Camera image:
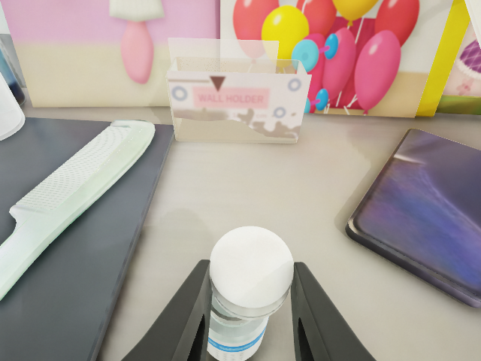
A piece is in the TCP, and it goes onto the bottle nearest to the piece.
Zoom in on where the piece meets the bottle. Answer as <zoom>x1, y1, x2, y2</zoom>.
<zoom>170, 220, 310, 360</zoom>
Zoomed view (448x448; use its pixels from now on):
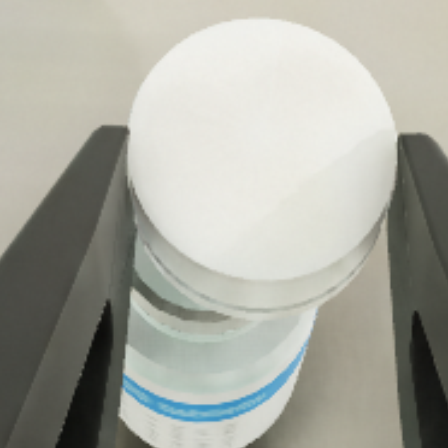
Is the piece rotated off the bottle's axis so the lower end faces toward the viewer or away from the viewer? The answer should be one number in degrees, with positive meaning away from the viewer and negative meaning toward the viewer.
7
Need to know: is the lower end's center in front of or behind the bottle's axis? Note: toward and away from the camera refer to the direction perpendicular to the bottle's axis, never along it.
behind
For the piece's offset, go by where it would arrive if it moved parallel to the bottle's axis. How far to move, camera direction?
1.7 mm toward the camera.
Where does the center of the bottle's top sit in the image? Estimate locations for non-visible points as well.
[206, 223]
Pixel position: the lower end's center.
[257, 180]
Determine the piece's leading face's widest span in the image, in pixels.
258
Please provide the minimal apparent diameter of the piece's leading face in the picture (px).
250
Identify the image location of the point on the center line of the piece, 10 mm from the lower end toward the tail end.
[260, 143]
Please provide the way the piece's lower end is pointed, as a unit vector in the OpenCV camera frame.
[-0.01, 0.64, 0.77]
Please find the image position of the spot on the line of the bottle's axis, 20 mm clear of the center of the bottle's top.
[209, 131]
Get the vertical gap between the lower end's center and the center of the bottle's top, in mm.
7.9
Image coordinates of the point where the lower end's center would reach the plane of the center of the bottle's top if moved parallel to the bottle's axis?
[253, 213]
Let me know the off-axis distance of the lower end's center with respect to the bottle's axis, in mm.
5.5
